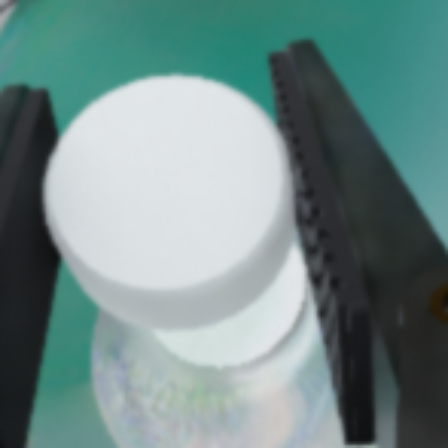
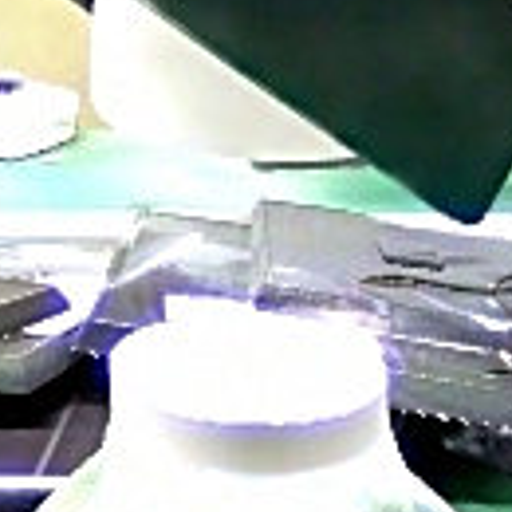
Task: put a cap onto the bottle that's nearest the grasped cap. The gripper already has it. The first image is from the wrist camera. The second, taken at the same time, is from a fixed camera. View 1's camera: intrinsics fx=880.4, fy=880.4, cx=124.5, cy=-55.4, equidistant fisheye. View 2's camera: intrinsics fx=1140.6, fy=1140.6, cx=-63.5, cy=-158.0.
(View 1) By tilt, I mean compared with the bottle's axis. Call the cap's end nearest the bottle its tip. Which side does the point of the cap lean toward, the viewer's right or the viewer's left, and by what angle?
The viewer's left, 8°
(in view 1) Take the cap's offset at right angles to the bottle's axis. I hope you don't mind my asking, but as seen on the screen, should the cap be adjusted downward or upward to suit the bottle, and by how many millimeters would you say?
Downward, 3 mm
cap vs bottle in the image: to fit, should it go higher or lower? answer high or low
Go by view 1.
low
